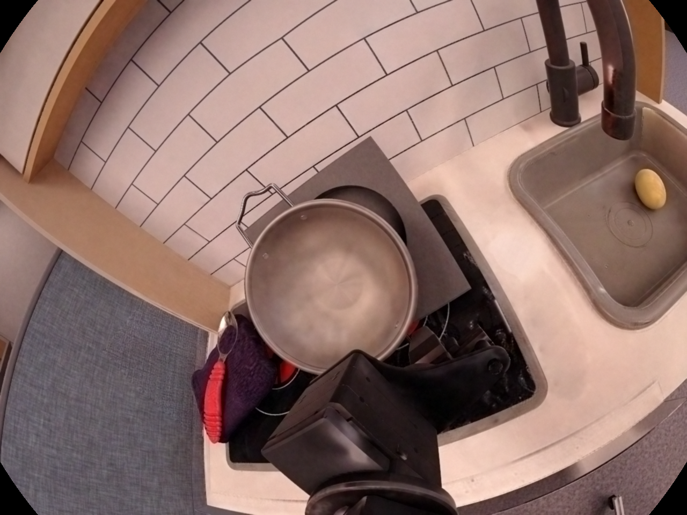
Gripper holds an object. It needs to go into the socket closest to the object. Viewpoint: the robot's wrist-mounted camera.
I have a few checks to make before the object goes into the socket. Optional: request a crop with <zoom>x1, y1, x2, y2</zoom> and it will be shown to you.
<zoom>190, 110, 540, 460</zoom>
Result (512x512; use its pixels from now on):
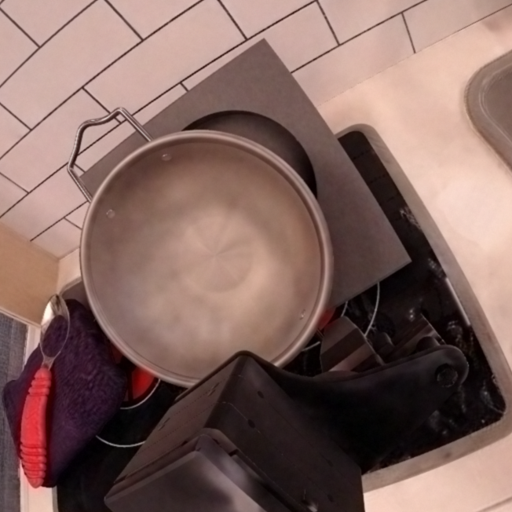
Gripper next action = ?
Shift the object 4.7 mm right and 26.3 mm up in the image. Then guide it straight in.
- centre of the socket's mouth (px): [231, 194]
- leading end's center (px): [215, 254]
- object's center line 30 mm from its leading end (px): [195, 266]
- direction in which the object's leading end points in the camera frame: [0.22, -0.05, 0.97]
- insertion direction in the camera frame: [0.25, -0.06, 0.97]
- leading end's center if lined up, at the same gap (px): [225, 194]
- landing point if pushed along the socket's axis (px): [221, 251]
